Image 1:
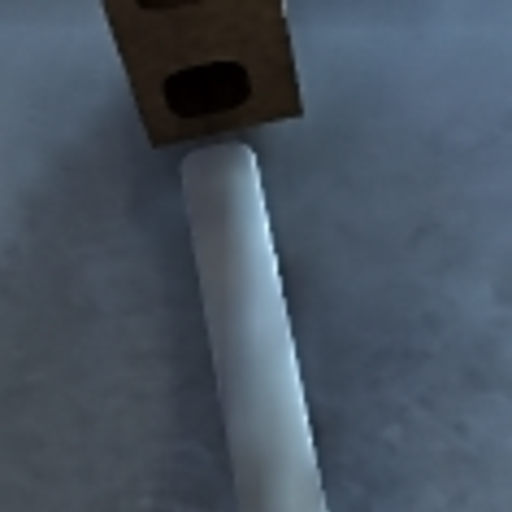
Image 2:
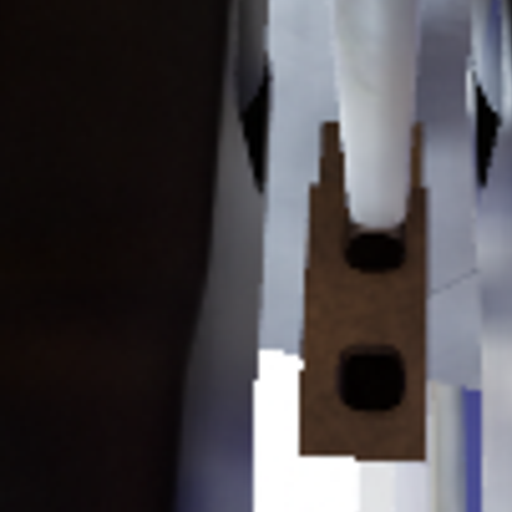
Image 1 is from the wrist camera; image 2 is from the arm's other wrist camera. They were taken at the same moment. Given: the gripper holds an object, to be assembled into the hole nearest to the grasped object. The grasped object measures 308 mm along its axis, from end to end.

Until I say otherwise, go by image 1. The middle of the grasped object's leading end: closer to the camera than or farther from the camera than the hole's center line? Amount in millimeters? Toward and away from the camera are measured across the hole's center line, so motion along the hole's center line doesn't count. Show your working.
Leading end at (216, 158), hole at (206, 90)
Gap along the axis ≈ 10.2 mm
Pushed straight in, it lands at (208, 113)
Its miss has a component of 23.4 px farther from the camera
Scale that way ≈ 4.39 px/mm
Offset = 23.4 / 4.39 = 5.3 mm
Final answer: farther, 5.3 mm

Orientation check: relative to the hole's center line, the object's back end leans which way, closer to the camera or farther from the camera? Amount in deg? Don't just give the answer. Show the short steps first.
If it were straight, the object would be seen about 47° from end-on
It's seen about 53° from end-on
Its back end leans 53 - 47 = 6° farther from the camera, so its leading end points closer to the camera
Final answer: farther, 6 degrees
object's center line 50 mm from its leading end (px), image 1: (272, 445)
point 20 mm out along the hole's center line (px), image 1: (223, 181)
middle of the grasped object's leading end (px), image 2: (378, 203)
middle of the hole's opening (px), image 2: (374, 240)
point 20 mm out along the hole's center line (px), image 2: (373, 225)
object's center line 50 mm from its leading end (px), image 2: (376, 114)
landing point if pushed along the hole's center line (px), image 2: (378, 212)

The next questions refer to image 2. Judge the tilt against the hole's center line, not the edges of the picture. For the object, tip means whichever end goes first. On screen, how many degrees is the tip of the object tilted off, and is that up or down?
6°, down

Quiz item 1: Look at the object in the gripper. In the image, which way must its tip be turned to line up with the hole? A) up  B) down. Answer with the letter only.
A
